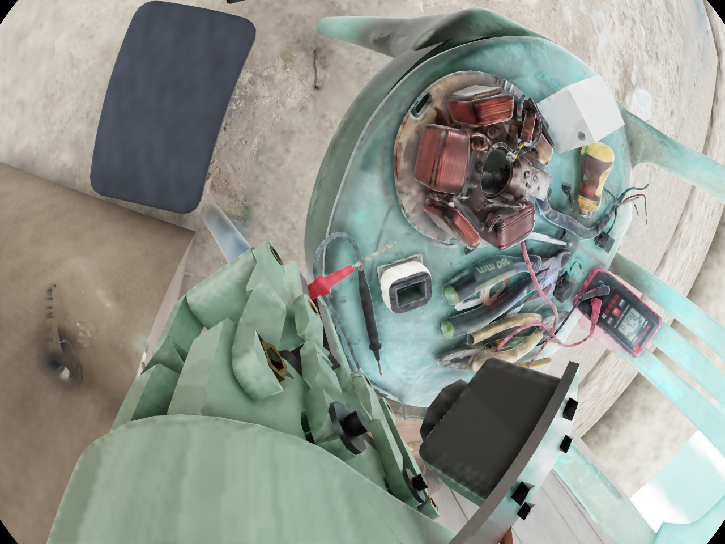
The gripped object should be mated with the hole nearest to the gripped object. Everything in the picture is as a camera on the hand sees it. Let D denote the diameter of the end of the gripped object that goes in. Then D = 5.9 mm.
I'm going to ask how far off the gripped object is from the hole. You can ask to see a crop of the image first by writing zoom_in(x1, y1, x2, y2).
zoom_in(270, 0, 670, 400)
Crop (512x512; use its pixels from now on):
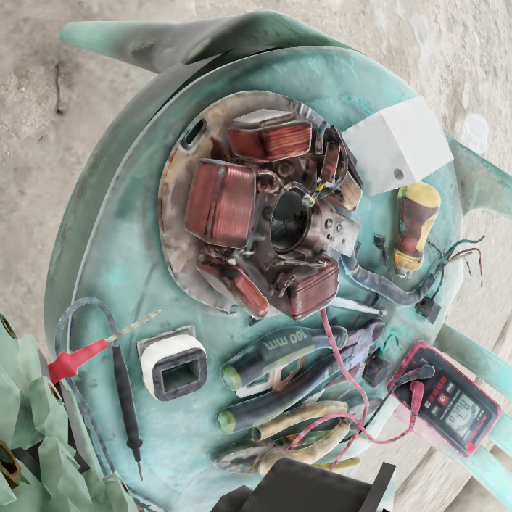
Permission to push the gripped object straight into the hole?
Not yet. Shift the gripped object 1.1 mm toward the bottom of the picture and 6.4 mm to the far side. Then guide it straight in.
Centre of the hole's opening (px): (398, 174)
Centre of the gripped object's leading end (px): (162, 309)
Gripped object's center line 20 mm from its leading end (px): (115, 336)
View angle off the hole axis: 40.0 degrees
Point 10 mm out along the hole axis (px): (389, 180)
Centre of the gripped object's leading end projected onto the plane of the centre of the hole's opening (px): (404, 168)
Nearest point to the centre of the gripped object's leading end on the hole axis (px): (161, 313)
